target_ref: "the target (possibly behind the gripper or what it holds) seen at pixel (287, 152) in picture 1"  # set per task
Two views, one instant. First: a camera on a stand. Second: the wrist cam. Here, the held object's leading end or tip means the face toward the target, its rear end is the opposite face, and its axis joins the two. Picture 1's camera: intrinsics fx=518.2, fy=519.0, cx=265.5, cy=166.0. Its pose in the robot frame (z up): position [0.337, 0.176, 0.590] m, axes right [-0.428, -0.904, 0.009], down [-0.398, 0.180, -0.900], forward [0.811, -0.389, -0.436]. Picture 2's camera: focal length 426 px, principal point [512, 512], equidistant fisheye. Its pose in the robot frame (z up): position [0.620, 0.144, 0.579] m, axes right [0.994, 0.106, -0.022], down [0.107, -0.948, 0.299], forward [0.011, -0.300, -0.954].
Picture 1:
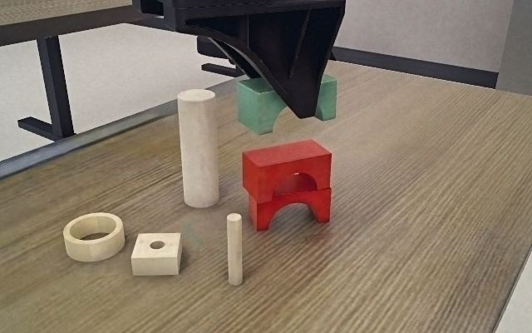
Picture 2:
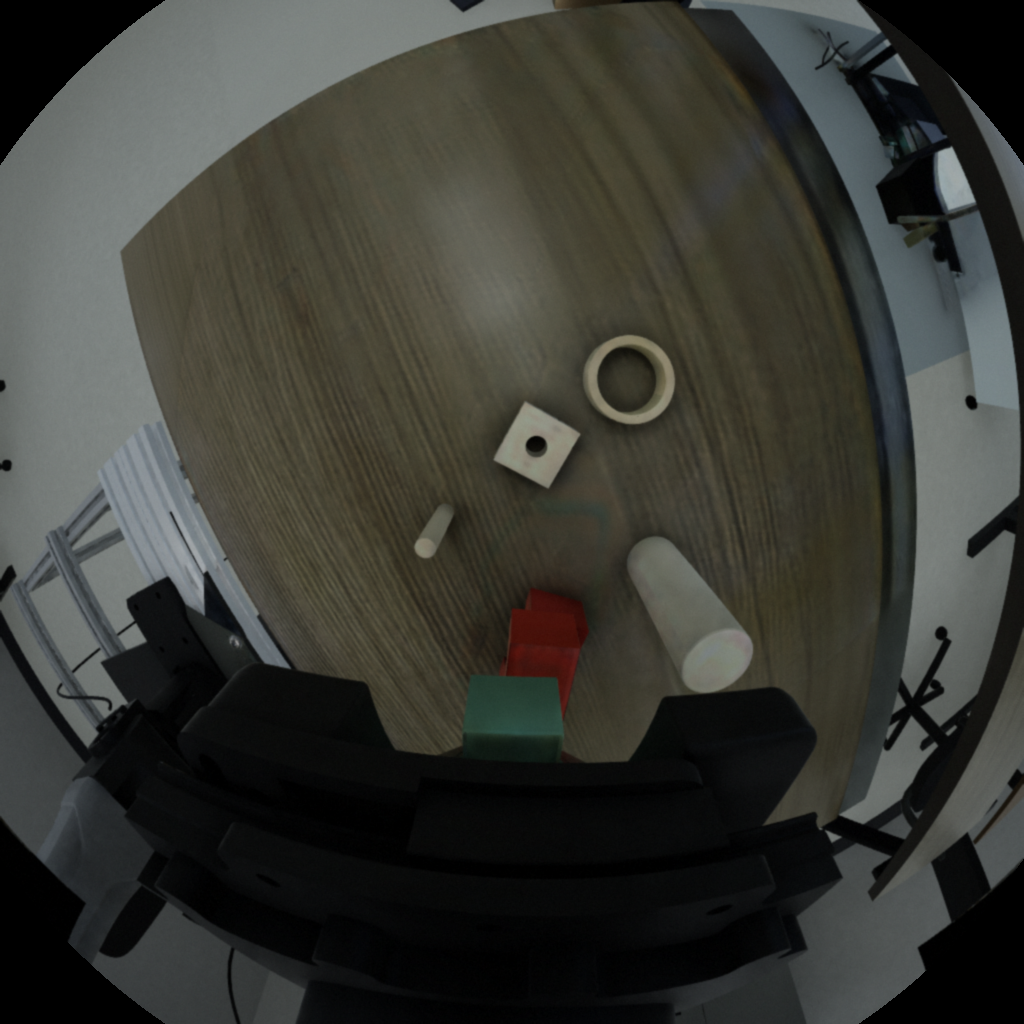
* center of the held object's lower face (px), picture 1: [287, 120]
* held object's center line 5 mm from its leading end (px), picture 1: [287, 113]
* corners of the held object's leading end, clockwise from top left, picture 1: [237, 121], [311, 106], [336, 118], [258, 136]
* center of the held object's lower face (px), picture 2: [511, 734]
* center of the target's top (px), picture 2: [536, 699]
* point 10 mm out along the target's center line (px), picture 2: [536, 714]
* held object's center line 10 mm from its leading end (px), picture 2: [510, 754]
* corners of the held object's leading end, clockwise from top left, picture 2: [470, 673], [557, 675], [544, 781], [473, 779]
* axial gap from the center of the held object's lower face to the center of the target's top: 30 mm
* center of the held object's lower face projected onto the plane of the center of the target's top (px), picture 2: [512, 685]
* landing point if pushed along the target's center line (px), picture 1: [286, 159]

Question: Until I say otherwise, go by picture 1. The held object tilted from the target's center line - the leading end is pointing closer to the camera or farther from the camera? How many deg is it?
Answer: 0°

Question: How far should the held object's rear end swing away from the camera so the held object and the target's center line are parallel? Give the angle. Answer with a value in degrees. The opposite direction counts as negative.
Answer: 0

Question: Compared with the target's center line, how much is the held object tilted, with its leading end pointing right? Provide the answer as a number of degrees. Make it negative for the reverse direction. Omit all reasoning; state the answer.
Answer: 1

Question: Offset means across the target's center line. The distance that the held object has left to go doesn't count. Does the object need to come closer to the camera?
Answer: No.

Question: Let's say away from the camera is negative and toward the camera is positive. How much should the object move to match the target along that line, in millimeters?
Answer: -13 mm

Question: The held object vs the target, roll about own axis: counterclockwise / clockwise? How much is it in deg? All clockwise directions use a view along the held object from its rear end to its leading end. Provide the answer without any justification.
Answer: counterclockwise, 4°

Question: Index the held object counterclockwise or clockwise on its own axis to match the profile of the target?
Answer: clockwise

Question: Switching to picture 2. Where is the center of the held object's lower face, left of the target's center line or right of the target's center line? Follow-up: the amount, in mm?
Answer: left, 10 mm

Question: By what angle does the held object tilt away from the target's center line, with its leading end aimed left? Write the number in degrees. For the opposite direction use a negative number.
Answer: 1
